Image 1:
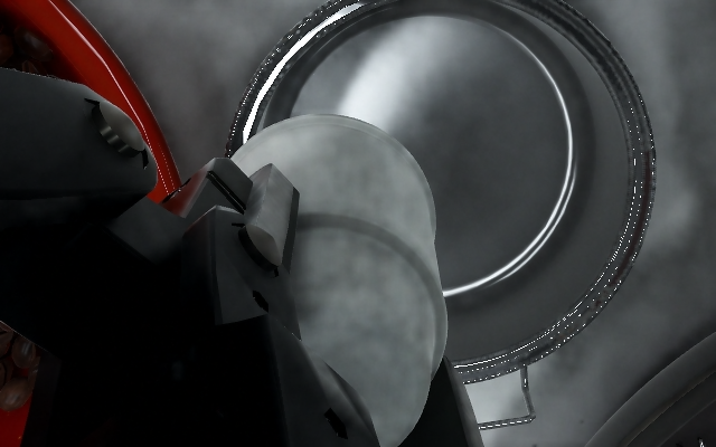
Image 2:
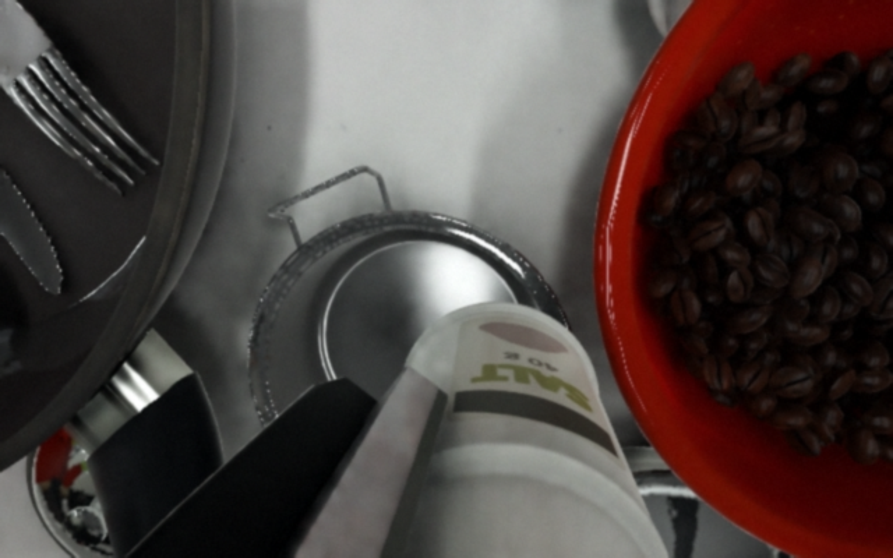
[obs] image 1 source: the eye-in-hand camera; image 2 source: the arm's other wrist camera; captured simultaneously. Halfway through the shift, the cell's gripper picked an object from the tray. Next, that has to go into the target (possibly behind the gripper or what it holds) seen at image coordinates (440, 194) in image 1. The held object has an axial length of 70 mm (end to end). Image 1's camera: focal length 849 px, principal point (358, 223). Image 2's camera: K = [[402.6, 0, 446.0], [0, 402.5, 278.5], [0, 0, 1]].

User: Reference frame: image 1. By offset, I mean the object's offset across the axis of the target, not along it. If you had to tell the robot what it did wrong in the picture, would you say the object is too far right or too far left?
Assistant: I'd say it's too far left.
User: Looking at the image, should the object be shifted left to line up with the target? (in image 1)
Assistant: No
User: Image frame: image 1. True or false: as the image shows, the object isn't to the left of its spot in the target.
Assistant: False
